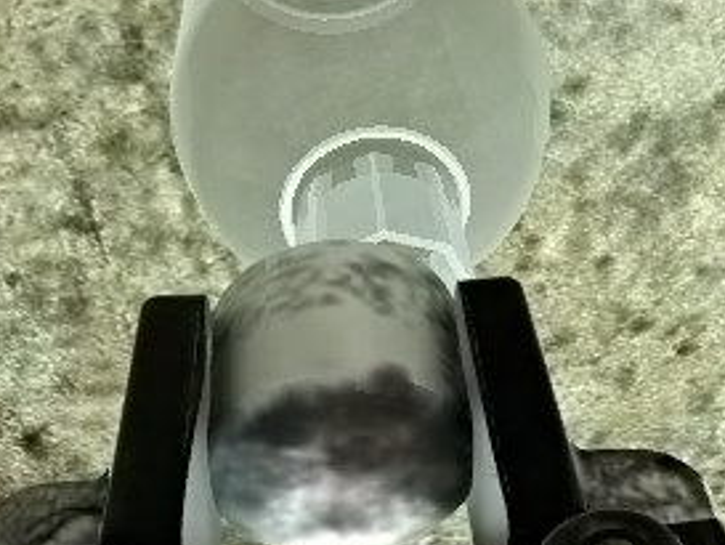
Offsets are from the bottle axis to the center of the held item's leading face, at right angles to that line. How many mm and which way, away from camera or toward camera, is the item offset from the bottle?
7.7 mm toward the camera.
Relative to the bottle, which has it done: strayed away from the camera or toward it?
toward
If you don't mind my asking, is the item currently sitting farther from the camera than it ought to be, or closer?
closer
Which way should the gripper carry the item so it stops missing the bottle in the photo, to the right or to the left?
It should carry it to the right.
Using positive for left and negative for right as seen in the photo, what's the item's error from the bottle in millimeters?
+6.8 mm
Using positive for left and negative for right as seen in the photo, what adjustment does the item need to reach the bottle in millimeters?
-6.8 mm
